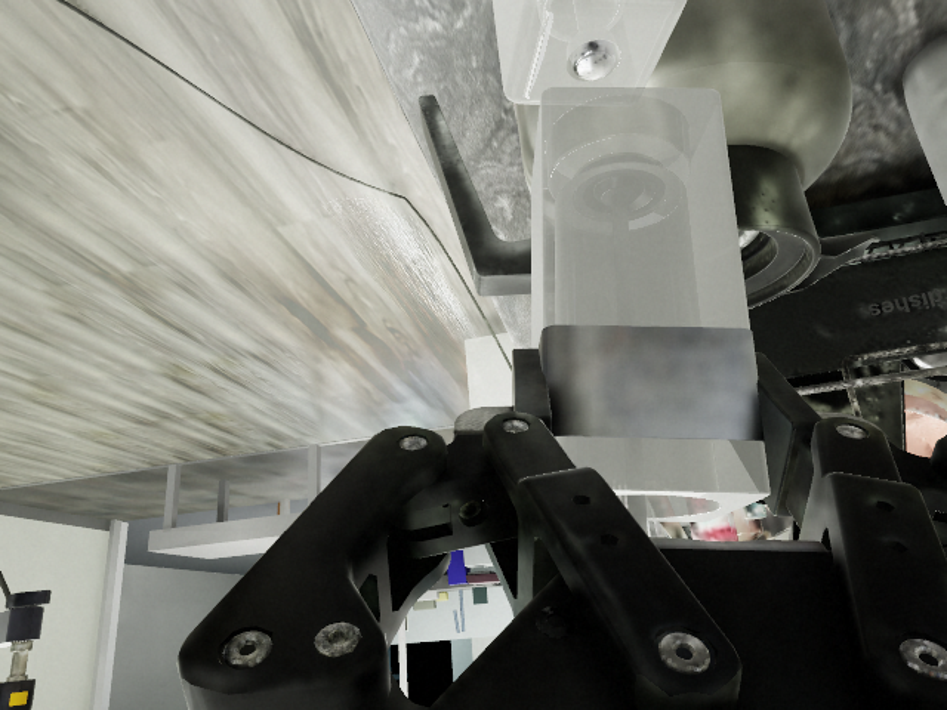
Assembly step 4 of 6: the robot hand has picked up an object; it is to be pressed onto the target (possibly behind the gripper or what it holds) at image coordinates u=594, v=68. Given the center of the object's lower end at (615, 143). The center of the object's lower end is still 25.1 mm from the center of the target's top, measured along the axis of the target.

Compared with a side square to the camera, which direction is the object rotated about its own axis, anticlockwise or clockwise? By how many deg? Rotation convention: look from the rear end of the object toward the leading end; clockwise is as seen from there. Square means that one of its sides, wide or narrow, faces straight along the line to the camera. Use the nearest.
12 degrees clockwise

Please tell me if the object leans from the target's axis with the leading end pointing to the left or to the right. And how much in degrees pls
6 degrees right

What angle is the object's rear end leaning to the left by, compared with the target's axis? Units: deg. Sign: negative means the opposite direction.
6

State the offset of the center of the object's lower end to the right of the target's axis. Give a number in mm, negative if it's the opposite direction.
1.9

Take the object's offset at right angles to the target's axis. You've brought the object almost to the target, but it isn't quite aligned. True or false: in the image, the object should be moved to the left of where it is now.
True

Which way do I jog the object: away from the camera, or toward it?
toward

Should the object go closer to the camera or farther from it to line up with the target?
Closer

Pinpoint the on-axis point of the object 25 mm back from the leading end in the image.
(620, 217)

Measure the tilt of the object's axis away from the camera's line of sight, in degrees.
52

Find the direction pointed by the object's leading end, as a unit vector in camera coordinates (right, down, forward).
[0.03, -0.93, 0.36]

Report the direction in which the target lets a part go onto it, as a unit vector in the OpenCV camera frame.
[-0.08, -0.93, 0.37]

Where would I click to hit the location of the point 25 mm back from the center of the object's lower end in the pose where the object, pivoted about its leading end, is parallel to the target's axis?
(630, 216)

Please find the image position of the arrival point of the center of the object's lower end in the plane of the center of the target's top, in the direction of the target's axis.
(603, 77)

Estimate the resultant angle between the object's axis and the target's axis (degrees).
6
